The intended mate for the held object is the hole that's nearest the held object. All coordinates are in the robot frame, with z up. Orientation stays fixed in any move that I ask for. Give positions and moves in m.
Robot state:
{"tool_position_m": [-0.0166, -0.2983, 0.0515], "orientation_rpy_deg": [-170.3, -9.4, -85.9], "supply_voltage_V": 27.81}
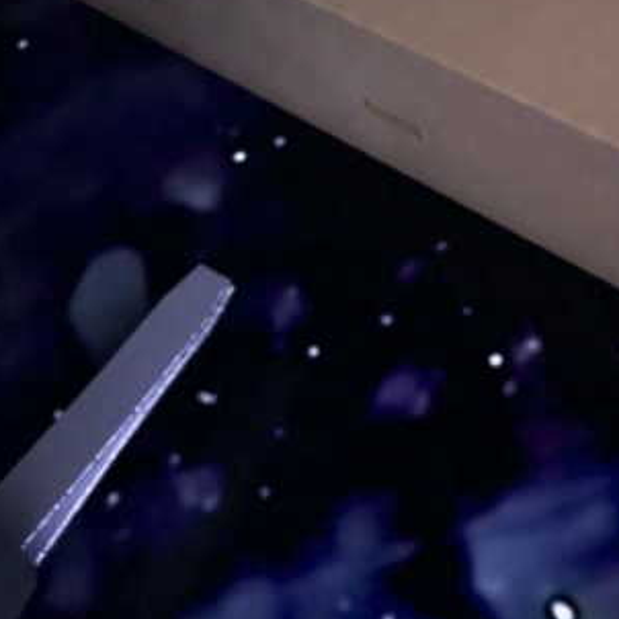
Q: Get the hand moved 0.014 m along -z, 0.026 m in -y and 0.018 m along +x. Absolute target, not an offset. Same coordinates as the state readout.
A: [0.0014, -0.3243, 0.0375]
